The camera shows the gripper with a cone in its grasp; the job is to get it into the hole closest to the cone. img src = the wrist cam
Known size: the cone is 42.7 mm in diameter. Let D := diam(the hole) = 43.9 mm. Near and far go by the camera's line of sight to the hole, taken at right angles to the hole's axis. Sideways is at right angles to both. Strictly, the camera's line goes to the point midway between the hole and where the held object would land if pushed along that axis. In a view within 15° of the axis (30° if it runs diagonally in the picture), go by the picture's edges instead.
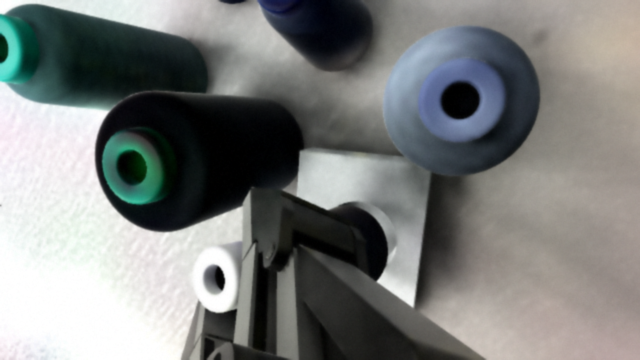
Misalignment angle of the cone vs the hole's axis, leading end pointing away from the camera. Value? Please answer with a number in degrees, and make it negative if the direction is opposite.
2

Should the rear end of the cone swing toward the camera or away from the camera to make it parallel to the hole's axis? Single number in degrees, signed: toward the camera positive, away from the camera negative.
-2

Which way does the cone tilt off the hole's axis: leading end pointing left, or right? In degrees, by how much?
19° right

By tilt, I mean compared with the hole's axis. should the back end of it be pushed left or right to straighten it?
right

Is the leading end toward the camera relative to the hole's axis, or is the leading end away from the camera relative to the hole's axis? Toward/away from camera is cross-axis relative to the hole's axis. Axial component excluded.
Toward

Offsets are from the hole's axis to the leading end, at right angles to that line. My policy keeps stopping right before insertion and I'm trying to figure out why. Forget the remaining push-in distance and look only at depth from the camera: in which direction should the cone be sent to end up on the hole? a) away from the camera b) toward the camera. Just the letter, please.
a

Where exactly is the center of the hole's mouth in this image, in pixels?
[357, 239]

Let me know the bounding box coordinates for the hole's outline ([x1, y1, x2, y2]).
[320, 201, 396, 275]

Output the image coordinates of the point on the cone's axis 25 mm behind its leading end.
[324, 253]

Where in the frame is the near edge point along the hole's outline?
[376, 207]

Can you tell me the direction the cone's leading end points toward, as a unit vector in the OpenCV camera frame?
[0.52, 0.05, 0.86]

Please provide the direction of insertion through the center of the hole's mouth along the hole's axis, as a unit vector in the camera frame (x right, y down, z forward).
[0.27, -0.15, 0.95]

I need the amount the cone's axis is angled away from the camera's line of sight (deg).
27

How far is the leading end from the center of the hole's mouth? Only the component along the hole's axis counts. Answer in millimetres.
24.2 mm

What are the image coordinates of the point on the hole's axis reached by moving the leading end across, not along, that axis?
[348, 253]

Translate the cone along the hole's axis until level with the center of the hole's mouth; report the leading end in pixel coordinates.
[358, 233]
